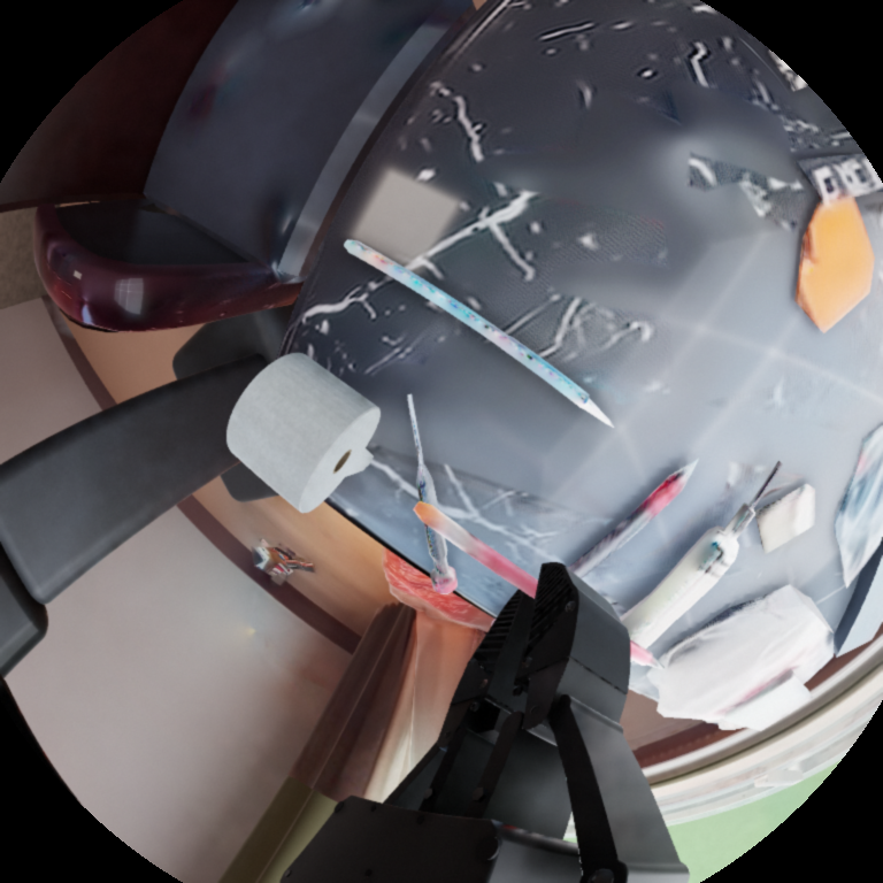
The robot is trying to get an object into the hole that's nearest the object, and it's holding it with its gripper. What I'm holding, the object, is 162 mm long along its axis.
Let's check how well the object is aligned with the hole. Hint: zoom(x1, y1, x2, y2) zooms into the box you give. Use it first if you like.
zoom(290, 390, 490, 590)
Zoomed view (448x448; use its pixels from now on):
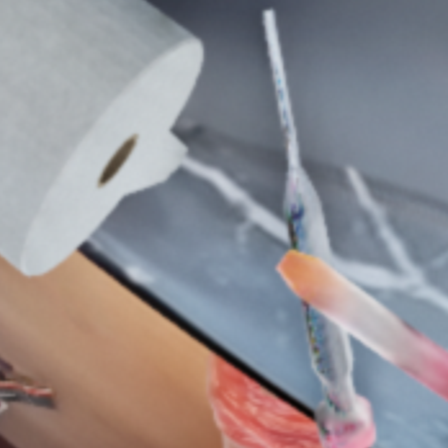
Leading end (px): (283, 258)
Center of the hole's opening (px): (117, 161)
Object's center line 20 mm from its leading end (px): (375, 325)
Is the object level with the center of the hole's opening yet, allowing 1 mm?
No
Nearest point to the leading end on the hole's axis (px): (271, 274)
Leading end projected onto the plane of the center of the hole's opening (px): (127, 144)
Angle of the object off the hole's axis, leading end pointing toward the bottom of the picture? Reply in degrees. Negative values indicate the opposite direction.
-1
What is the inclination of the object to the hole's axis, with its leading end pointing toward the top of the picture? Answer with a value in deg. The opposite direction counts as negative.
1
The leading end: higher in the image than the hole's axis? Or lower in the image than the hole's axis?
Higher
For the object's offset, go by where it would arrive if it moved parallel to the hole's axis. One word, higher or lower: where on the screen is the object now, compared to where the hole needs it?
higher
